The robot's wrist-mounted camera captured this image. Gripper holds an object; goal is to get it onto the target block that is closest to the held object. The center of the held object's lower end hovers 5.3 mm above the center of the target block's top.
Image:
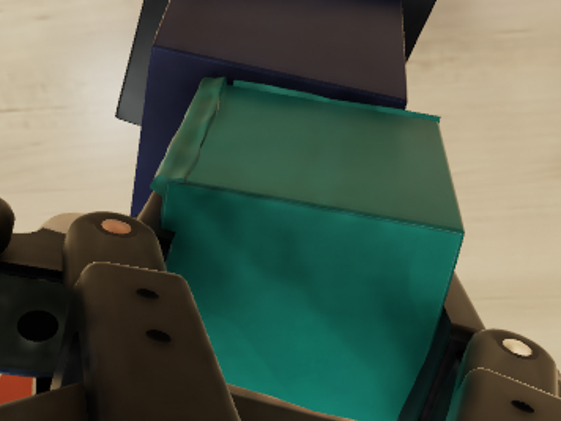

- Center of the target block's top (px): (256,176)
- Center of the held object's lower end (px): (301,199)
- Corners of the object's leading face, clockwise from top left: (203,72), (441,113), (389,313), (177,275)
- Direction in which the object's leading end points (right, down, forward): [0.09, -0.45, 0.89]
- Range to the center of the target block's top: 18.2 cm
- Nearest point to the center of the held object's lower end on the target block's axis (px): (253,192)
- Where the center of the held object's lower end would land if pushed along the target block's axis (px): (302,183)

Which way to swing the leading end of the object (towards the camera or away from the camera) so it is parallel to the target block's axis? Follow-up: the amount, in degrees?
12° towards

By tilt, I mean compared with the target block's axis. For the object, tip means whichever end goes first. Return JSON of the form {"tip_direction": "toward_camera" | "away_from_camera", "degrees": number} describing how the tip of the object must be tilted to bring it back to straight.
{"tip_direction": "toward_camera", "degrees": 12}

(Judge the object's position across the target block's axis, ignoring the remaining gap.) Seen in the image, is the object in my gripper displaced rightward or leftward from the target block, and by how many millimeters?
Rightward, 9.6 mm

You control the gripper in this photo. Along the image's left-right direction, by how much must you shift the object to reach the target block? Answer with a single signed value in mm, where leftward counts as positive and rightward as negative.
+9.6 mm

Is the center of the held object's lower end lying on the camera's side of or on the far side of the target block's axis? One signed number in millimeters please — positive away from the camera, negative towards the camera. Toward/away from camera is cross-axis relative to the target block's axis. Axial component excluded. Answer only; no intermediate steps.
+0.1

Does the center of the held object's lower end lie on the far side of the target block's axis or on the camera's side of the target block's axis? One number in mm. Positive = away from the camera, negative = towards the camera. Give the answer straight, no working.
+0.1

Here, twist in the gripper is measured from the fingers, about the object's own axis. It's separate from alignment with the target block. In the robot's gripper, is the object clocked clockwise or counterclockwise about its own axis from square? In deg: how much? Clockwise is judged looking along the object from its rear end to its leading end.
7° counterclockwise

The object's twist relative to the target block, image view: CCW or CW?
CCW
